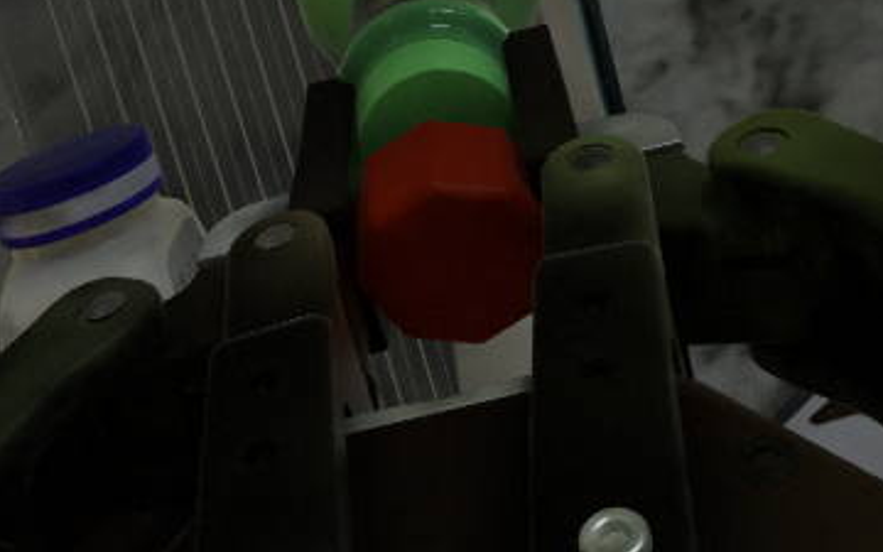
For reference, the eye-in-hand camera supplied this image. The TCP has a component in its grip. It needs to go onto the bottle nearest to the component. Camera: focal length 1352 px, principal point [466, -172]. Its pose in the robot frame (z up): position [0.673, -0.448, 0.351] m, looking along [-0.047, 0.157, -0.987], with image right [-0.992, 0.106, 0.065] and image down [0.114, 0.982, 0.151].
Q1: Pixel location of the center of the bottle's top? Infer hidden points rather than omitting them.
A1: [442, 149]
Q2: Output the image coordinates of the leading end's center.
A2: [450, 201]
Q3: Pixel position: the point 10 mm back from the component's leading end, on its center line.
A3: [455, 251]
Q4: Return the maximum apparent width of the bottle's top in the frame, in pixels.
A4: 167
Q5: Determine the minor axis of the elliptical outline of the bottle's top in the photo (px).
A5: 159
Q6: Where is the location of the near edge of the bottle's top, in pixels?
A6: [432, 68]
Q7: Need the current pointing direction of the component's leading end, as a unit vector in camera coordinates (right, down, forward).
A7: [-0.08, -0.35, 0.93]
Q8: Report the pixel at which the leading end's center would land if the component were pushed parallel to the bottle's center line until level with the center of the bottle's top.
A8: [447, 180]
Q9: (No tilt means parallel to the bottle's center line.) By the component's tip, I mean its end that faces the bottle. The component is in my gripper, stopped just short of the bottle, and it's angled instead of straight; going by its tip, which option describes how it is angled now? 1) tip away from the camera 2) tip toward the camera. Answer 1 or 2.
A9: 2
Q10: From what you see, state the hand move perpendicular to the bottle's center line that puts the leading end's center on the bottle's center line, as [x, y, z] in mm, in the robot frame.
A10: [0.2, -4.3, 0.0]
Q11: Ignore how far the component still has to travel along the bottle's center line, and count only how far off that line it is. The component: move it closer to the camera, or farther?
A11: Closer
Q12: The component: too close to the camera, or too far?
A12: Too far
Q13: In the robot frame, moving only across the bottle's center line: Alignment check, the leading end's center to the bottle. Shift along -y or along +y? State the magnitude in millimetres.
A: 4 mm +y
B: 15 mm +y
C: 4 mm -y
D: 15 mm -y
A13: C
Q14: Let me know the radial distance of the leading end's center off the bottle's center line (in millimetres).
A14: 4
